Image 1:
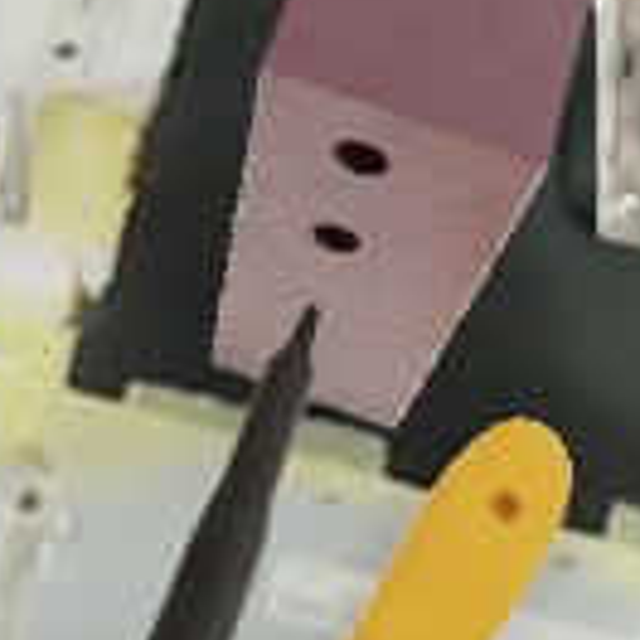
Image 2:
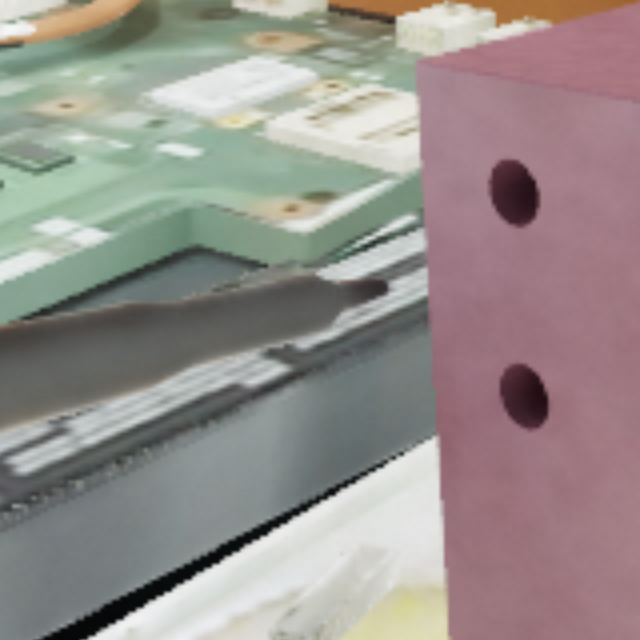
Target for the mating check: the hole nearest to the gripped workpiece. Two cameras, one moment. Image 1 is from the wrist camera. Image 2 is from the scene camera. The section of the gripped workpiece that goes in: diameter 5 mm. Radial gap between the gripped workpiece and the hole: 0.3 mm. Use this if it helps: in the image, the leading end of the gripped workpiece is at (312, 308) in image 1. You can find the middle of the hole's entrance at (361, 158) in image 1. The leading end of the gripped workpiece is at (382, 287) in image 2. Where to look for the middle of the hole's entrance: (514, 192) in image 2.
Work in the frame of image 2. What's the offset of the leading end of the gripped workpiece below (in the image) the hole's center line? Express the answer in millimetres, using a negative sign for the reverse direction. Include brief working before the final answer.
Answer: Leading end at (382, 287), hole at (514, 192)
Gap along the axis ≈ 15.2 mm
Pushed straight in, it lands at (519, 240)
Its miss has a component of 47.2 px toward the bottom of the picture
Scale that way ≈ 12.26 px/mm
Offset = 47.2 / 12.26 = 3.8 mm
Answer: 3.8
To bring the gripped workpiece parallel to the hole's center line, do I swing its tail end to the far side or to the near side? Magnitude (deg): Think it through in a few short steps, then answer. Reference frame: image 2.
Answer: If it were straight, the gripped workpiece would be seen about 51° from end-on
It's seen about 49° from end-on
Its tail end leans 51 - 49 = 2° to the near side, so its leading end points to the far side
Answer: Far side, 2°
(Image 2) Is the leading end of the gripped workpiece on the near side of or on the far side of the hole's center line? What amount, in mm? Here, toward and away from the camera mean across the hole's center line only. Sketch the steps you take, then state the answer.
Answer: Image 2: leading end at (382, 287), hole at (514, 192)
Image 1: leading end at (312, 308), hole at (361, 158)
Let g be the gap along the axis, d the offset away from image 2's camera, and s the offset downward in image 2
s ≈ 3.8 mm
In image 2 it looks 12.0 mm out along the axis: 0.74 g + 0.68 d - 0.01 s = 12.0
In image 1 it looks 0.4 mm across the axis (right is positive): -0.92 d + 0.39 s = 0.4
Solving: g = 15.2 mm, d = 1.2 mm
Answer: Far side, 1.2 mm
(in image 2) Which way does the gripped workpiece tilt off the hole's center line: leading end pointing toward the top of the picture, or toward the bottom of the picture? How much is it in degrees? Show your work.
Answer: Leading end at (382, 287)
30 mm back along its center line: (62, 364)
If it were straight, that would be at (63, 395)
The difference has a component of 29.7 px toward the top of the picture
At about 14.44 px/mm, that's 29.7 / 14.44 = 2.1 mm
Its tail end leans asin(2.1 / 30) = 4° that way, so its leading end points toward the bottom of the picture
Answer: Down, 4°
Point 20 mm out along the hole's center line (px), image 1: (299, 333)
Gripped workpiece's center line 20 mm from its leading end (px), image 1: (246, 491)
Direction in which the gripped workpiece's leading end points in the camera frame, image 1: [0.36, -0.87, 0.34]
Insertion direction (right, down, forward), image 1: [0.37, -0.89, 0.26]
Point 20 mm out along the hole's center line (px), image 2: (329, 251)
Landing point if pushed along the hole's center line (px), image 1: (358, 179)
